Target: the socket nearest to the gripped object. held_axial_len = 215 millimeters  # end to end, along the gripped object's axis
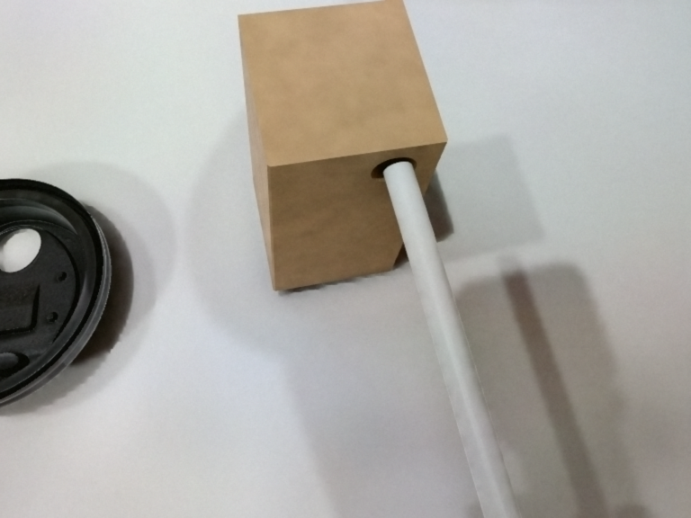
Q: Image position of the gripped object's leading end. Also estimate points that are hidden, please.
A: (397, 169)
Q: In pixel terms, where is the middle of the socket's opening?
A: (393, 169)
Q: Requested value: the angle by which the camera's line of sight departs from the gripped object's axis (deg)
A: 63 deg
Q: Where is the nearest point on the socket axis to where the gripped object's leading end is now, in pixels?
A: (395, 175)
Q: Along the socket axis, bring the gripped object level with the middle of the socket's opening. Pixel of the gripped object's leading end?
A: (396, 163)
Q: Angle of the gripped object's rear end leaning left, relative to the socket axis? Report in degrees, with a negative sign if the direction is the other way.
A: 0
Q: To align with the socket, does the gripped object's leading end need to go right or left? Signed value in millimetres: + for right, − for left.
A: -1.0
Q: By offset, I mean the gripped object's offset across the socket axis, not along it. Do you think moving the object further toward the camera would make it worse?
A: Yes
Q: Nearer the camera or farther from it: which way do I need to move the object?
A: Farther from it.
